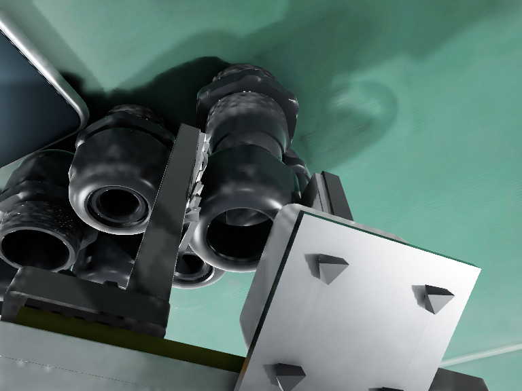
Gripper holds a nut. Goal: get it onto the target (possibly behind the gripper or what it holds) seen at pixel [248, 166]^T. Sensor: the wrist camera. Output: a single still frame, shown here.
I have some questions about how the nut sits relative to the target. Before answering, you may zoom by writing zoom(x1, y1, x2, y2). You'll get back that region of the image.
zoom(130, 130, 320, 320)
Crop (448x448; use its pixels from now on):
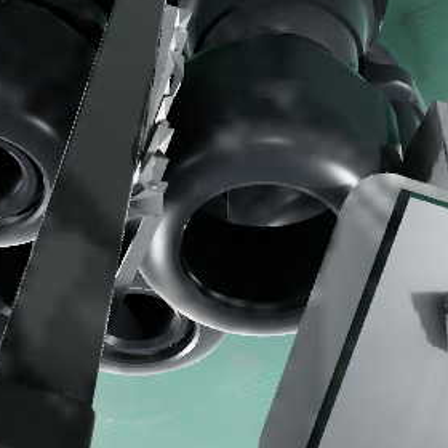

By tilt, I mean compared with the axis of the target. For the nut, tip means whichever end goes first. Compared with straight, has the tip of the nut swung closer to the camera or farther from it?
farther

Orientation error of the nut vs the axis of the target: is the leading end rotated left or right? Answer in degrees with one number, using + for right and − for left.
1

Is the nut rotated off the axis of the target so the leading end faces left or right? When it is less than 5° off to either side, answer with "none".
none

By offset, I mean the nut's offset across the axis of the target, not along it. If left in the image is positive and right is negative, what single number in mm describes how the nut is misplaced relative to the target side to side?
+2.9 mm

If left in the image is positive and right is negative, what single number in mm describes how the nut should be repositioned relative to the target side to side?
-2.9 mm

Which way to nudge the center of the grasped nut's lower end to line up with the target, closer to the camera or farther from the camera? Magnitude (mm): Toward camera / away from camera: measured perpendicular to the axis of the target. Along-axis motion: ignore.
closer, 6.9 mm

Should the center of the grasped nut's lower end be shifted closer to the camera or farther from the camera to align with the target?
closer

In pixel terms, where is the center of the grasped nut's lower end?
(264, 141)

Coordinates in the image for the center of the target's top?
(279, 85)

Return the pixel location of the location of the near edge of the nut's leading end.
(258, 34)

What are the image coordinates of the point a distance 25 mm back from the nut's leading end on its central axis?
(264, 246)

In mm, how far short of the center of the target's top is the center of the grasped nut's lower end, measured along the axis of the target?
5.2 mm

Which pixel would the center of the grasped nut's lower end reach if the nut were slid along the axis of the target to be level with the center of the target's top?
(263, 119)

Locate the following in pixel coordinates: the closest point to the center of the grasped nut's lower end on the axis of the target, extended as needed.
(281, 107)

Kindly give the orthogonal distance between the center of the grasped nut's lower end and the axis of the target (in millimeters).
7.5 mm
